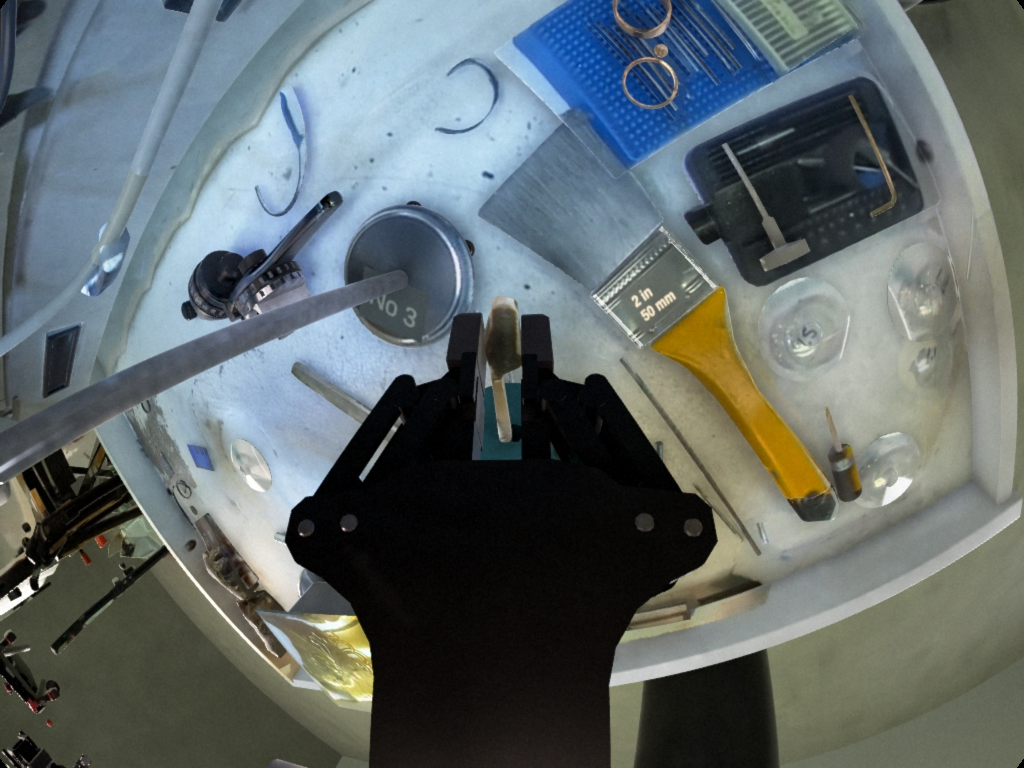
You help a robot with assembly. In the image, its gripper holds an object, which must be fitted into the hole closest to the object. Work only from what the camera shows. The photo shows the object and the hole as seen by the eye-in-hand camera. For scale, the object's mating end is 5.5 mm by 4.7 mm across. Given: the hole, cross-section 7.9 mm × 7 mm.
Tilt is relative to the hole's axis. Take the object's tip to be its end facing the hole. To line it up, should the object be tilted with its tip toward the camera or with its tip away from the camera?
Tilt it 3° with its tip away from the camera.
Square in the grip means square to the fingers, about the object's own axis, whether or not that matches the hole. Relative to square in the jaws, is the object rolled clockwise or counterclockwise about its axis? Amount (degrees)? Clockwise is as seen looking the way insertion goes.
counterclockwise, 1°
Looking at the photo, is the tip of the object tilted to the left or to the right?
To the right.
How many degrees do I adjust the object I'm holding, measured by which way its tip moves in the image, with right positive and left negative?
-4°
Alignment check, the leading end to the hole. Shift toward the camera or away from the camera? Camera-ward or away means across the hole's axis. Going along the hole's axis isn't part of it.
away
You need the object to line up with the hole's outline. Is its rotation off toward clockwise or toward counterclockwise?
It's off toward counterclockwise.
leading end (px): (505, 437)
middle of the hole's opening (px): (513, 432)
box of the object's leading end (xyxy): [500, 431, 511, 443]
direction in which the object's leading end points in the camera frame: [0.07, 0.66, 0.75]
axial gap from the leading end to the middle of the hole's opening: 0.4 mm
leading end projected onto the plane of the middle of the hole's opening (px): (505, 437)
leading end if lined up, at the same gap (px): (513, 432)
